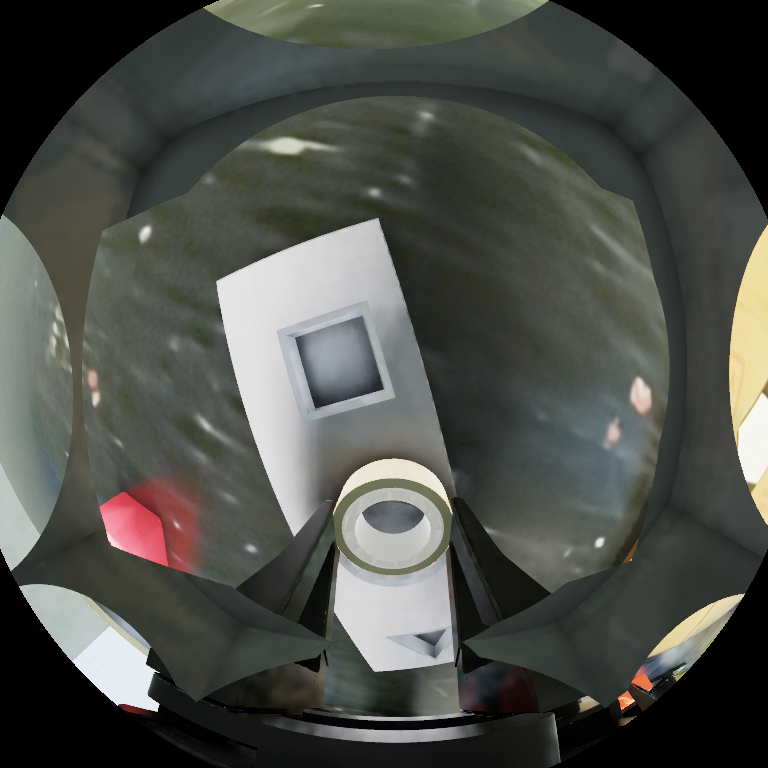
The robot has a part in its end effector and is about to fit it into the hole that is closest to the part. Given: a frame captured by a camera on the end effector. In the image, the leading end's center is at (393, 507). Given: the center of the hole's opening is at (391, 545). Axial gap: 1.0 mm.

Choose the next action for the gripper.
Shift the part 20 mm to the far side. Then guide it straight in.

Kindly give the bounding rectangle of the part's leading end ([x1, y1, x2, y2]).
[340, 458, 447, 549]

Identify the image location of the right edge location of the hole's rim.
(442, 546)

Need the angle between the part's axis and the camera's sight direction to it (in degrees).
30

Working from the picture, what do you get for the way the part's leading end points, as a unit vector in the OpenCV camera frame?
[0.04, -0.09, 1.00]

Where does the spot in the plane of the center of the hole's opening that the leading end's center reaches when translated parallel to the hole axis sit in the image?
(393, 506)
